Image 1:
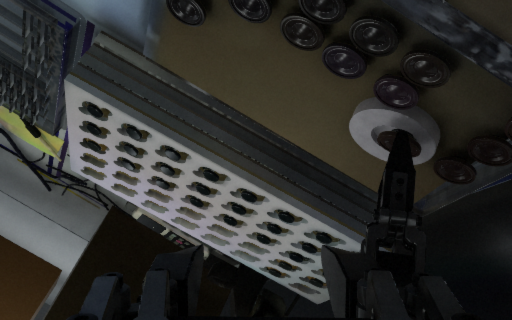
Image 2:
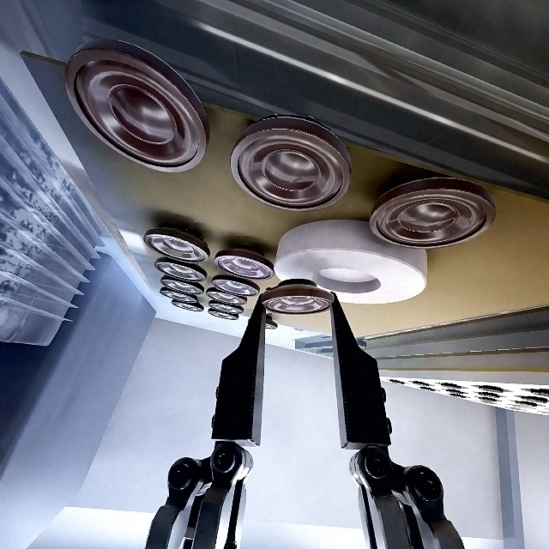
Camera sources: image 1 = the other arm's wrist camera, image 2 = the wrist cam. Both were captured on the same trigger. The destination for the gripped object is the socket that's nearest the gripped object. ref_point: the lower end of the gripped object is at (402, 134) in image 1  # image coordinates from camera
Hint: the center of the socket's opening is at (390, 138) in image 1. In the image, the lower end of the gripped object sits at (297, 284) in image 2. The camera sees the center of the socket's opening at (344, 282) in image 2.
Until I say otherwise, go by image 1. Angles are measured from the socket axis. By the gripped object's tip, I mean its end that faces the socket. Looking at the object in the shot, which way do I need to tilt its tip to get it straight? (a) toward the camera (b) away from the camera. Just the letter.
b
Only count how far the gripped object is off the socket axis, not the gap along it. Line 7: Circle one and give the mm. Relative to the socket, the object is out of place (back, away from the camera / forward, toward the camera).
Forward, toward the camera, 22.0 mm
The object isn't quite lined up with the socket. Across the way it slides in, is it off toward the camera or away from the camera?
toward
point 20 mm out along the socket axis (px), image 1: (382, 159)
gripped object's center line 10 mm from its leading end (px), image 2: (297, 305)
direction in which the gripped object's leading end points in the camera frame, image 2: [0.01, -0.93, 0.36]
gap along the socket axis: 7.3 mm
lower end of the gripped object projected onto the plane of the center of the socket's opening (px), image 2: (299, 269)
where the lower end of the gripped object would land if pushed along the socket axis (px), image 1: (405, 127)
